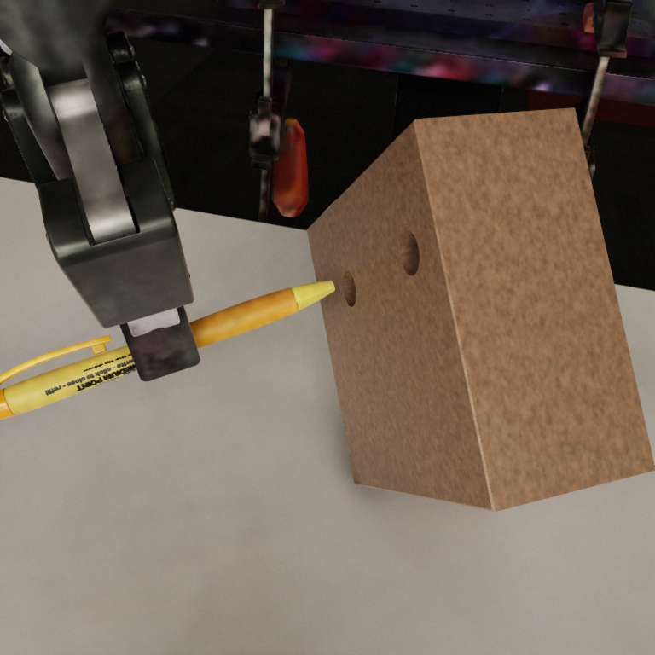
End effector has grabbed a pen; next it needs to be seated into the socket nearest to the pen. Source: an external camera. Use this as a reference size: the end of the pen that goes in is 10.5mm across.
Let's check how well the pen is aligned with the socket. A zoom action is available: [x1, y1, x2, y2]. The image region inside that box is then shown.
[230, 200, 390, 360]
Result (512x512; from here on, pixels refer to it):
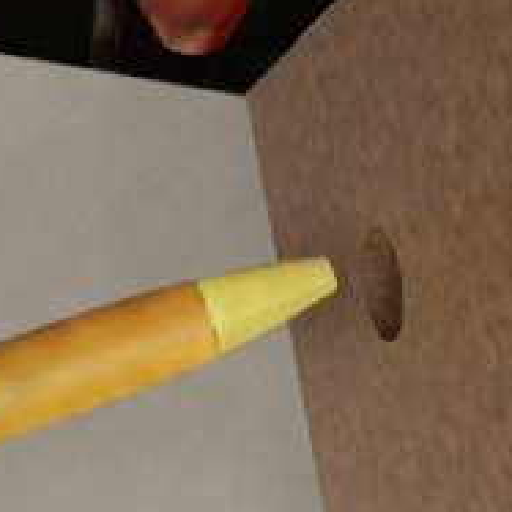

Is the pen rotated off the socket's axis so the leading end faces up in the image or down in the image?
Up

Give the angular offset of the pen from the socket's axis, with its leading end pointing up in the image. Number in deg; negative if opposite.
12

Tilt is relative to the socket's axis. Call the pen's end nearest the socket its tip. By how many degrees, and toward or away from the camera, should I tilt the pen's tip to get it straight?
8 degrees, away from the camera.

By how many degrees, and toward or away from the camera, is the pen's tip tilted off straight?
8 degrees, toward the camera.

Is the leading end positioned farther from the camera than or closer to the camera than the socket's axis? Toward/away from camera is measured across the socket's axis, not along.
Farther

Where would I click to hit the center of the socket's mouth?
[382, 284]

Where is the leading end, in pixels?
[330, 272]

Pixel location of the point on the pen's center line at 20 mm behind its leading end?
[167, 331]

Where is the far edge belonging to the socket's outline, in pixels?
[362, 286]

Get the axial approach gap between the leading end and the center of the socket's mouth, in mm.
2.3

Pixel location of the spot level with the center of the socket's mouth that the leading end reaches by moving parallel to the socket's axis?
[349, 269]
